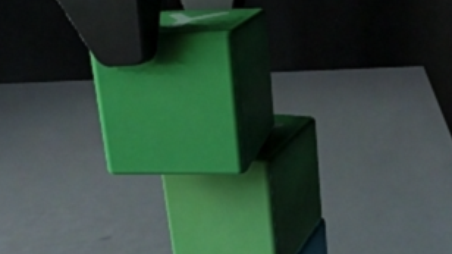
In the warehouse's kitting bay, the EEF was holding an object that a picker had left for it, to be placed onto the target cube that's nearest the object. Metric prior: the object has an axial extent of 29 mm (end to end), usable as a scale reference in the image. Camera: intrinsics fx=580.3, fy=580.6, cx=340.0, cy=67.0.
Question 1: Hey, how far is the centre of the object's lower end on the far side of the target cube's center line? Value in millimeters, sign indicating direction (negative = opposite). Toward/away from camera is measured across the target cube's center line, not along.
-10.6
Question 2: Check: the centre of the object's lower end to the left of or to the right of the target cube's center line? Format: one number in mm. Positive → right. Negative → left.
-10.0
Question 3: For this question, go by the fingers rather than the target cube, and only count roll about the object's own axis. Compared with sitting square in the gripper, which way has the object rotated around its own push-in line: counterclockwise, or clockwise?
It has rotated counterclockwise, by 13 degrees.
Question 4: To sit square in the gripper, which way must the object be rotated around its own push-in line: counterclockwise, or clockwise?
It must be rotated clockwise, by 13 degrees.
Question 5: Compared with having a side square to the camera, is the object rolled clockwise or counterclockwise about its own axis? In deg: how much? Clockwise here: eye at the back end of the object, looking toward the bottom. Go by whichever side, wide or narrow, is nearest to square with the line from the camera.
Clockwise, 21°
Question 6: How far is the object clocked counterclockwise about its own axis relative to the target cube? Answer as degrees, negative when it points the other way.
13
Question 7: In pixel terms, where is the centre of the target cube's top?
[240, 132]
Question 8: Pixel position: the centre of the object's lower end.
[199, 148]
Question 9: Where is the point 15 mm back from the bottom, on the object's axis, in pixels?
[192, 84]
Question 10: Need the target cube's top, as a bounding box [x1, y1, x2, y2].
[154, 108, 317, 162]
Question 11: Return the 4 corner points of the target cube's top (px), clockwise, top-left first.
[154, 151], [218, 108], [317, 115], [269, 162]
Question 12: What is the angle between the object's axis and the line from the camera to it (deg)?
69°
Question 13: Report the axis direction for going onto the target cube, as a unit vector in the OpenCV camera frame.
[0.05, 0.96, 0.27]
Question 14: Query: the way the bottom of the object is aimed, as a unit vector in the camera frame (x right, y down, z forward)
[0.04, 0.97, 0.24]
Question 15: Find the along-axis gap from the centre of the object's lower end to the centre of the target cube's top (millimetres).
1.4 mm
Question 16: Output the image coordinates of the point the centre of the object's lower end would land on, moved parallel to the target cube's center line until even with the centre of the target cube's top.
[199, 154]
